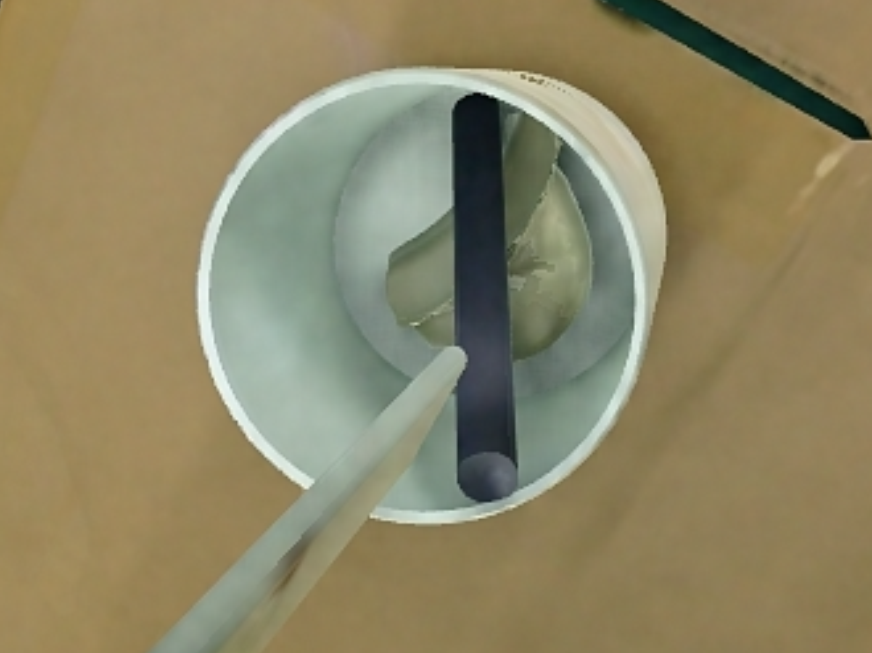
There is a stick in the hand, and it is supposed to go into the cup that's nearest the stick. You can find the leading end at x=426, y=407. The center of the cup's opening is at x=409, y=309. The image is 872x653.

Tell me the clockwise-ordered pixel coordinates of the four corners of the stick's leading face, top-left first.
x=446, y=341, x=471, y=355, x=407, y=470, x=384, y=457

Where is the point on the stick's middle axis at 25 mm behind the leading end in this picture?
x=382, y=457

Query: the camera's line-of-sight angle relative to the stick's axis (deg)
19.8°

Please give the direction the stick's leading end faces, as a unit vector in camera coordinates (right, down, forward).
[0.31, -0.33, 0.89]

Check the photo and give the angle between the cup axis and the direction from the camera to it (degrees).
16.6°

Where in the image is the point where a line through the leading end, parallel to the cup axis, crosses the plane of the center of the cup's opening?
x=479, y=345

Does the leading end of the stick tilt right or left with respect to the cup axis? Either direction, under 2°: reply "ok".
ok

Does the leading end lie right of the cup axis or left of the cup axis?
Right

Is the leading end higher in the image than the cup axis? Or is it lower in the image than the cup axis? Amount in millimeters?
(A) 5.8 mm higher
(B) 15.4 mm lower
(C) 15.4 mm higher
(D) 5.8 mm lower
D

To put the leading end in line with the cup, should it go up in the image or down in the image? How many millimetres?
Up, 5.8 mm
